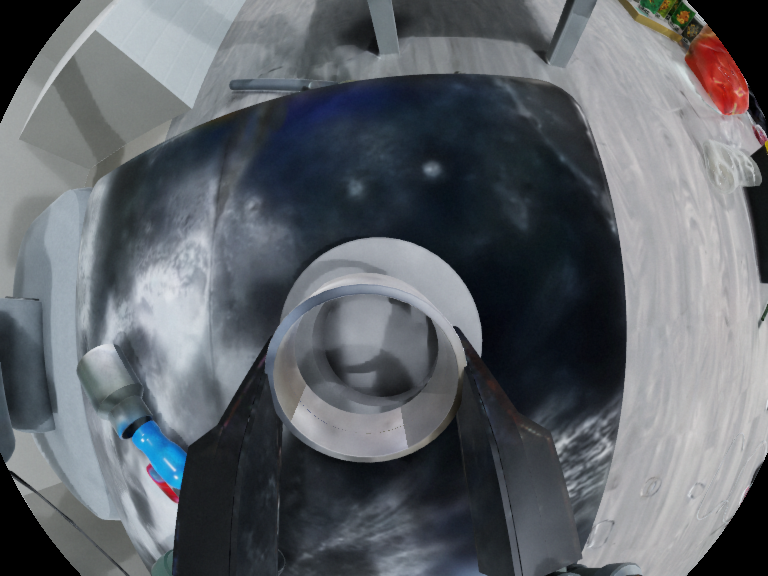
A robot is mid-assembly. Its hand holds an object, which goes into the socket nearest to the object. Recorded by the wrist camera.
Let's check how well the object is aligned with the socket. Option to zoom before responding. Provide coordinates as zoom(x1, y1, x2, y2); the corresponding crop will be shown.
zoom(250, 210, 540, 500)
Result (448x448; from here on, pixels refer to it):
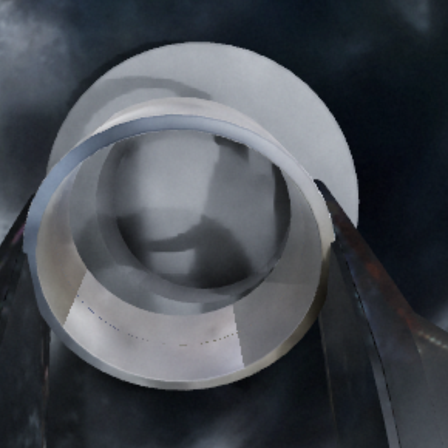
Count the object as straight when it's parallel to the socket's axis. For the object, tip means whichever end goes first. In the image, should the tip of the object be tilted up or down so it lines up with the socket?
down
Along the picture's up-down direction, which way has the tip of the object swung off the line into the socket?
Upward
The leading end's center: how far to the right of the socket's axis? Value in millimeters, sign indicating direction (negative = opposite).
1.8
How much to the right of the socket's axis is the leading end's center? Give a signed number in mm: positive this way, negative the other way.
1.8
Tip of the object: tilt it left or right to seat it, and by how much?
Right by 10.7°
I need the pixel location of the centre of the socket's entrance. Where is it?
(191, 206)
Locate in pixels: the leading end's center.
(179, 221)
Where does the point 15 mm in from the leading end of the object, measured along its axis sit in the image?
(178, 260)
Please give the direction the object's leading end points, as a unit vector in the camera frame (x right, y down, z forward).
[-0.05, -0.16, 0.99]
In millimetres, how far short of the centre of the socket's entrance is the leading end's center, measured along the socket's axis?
Hard to tell from nearly end-on: roughly 18 to 29 mm. A side view would help.
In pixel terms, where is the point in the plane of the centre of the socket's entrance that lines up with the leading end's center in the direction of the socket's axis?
(199, 207)
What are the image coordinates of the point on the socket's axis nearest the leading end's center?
(169, 219)
